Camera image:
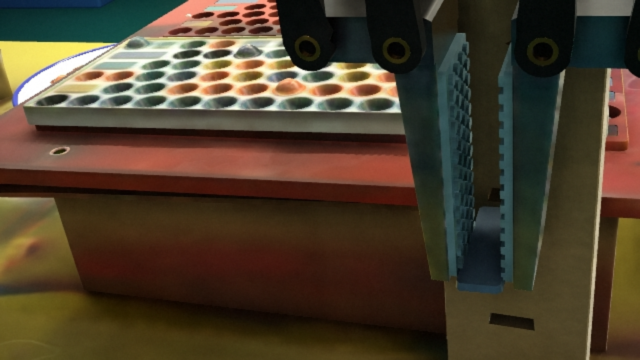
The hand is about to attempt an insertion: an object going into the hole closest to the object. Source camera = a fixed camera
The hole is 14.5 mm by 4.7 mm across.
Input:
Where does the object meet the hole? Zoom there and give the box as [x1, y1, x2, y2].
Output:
[440, 170, 590, 320]
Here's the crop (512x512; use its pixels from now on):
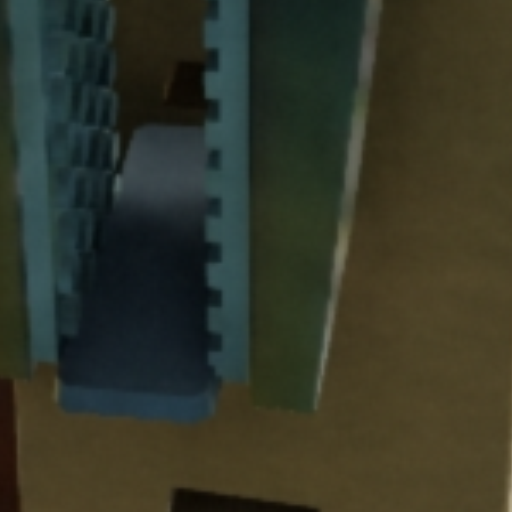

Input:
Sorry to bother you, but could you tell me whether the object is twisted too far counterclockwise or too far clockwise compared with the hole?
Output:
Counterclockwise

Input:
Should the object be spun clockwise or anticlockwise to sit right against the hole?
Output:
clockwise

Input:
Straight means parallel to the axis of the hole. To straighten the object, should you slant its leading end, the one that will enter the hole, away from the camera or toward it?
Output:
away

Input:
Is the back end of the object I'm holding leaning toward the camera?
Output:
No.

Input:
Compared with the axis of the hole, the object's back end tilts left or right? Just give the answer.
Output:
Right

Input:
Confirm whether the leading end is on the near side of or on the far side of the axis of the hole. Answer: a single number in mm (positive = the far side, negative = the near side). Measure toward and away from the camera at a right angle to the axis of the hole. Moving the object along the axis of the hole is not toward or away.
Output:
2.6

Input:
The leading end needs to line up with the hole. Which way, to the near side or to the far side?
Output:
Near side
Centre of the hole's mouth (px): (248, 90)
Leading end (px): (205, 134)
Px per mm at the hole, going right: 12.1
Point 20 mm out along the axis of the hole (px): (207, 217)
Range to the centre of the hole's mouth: 22.7 cm
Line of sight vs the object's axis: 38 degrees
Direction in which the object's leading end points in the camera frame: [0.34, -0.56, 0.76]
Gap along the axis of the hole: 4.7 mm
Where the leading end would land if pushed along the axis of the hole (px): (214, 106)
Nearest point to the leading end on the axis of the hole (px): (239, 118)
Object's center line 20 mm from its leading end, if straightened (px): (160, 266)
